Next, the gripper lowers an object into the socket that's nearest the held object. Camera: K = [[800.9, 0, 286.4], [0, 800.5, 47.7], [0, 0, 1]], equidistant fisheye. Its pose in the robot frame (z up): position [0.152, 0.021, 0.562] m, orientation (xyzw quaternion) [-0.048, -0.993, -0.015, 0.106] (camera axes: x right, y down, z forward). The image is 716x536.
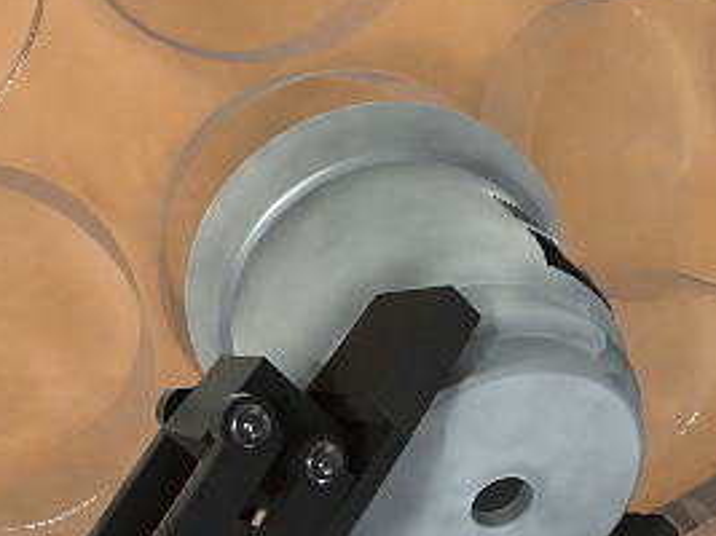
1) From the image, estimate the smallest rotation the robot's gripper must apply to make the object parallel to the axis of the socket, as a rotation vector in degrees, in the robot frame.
[5, -6, 0]
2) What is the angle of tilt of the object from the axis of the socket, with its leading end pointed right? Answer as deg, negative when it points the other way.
6
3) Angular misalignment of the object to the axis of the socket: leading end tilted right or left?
right
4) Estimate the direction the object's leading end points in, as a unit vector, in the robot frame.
[-0.11, -0.09, -0.99]
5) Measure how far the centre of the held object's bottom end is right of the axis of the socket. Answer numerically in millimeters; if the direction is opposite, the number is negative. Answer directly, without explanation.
0.3
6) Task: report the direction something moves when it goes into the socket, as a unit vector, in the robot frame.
[0.00, 0.00, -1.00]
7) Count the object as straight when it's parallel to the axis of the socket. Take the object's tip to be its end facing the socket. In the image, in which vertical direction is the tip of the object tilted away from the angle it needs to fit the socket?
Up
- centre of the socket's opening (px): [353, 262]
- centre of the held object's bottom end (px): [381, 290]
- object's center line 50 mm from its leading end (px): [442, 397]
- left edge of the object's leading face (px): [185, 295]
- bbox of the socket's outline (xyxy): [158, 74, 521, 432]
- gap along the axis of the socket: 22.3 mm
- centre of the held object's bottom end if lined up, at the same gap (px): [380, 287]
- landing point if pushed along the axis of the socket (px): [354, 264]
